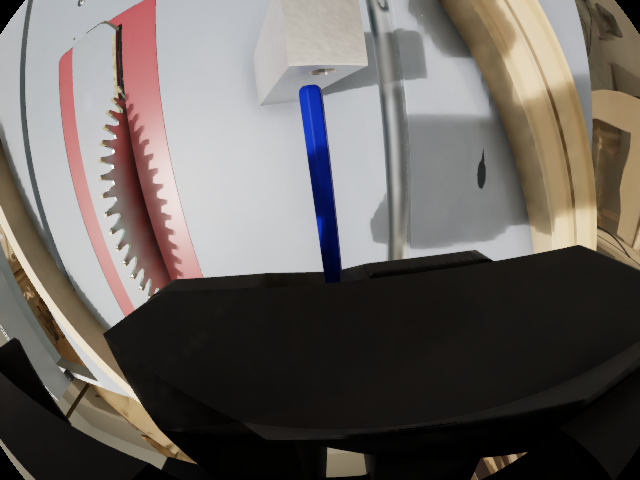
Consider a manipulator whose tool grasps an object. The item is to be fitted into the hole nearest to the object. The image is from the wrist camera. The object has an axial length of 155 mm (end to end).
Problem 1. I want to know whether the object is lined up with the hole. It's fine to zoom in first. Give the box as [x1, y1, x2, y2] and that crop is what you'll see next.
[230, 40, 380, 190]
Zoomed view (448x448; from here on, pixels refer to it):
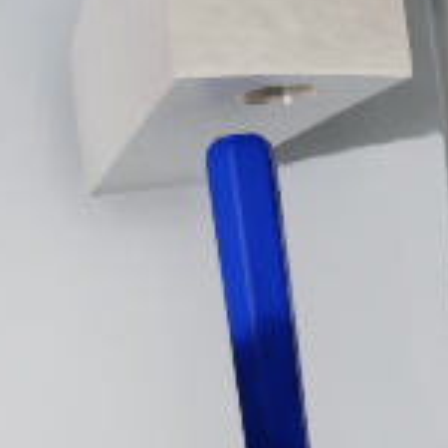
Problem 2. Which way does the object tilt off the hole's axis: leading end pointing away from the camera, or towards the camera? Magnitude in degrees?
towards, 5°
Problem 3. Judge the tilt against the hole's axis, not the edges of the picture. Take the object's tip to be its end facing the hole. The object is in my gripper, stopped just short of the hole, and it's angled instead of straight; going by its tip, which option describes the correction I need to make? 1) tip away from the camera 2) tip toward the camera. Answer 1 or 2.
1
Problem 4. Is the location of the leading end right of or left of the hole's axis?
left
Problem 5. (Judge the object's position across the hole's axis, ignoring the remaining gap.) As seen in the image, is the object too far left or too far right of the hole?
Too far left
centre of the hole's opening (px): (279, 95)
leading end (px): (237, 135)
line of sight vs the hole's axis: 77°
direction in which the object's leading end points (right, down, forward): [-0.12, -0.87, -0.48]
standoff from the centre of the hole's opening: 4 mm
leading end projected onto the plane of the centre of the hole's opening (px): (233, 99)
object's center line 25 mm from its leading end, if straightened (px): (267, 396)
